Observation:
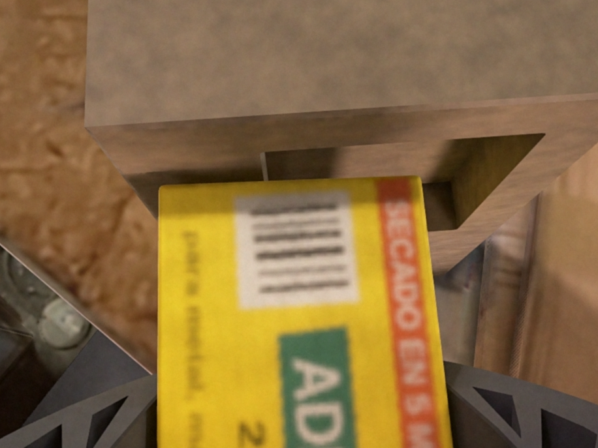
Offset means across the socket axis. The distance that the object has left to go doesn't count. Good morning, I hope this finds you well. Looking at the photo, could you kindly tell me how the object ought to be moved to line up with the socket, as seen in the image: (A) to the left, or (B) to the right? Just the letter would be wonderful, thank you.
B

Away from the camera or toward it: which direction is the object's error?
Away from the camera.

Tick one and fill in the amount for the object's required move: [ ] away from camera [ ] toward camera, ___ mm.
Toward camera, 2.2 mm
